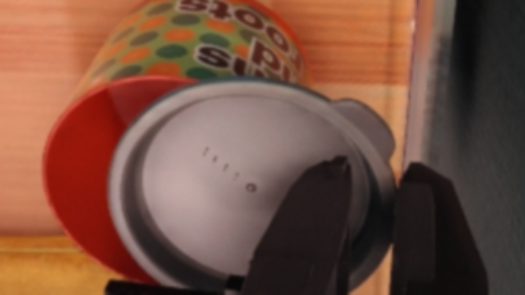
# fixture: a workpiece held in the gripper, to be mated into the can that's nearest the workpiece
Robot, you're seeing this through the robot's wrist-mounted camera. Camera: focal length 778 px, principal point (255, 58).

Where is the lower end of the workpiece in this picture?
(253, 190)
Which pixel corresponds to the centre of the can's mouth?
(171, 191)
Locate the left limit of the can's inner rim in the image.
(45, 160)
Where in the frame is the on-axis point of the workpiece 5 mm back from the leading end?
(250, 204)
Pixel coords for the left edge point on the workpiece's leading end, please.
(137, 161)
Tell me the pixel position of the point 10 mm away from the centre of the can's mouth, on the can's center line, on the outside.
(162, 218)
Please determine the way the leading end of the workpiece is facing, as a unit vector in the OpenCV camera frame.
[0.11, -0.45, 0.89]
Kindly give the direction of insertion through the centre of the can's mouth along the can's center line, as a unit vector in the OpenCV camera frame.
[0.11, -0.46, 0.88]
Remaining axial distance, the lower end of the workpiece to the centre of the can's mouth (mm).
1.4 mm
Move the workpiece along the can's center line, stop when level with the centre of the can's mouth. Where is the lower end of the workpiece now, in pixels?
(254, 187)
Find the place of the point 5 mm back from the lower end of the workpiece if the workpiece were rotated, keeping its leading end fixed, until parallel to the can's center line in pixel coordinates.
(251, 204)
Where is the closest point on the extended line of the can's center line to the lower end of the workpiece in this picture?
(170, 195)
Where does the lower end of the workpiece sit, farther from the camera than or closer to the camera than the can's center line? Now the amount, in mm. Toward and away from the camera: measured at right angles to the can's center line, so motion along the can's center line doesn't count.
Closer, 7.3 mm
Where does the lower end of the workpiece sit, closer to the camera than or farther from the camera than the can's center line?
Closer
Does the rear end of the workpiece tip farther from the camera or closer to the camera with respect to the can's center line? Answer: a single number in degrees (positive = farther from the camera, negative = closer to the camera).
-0.5
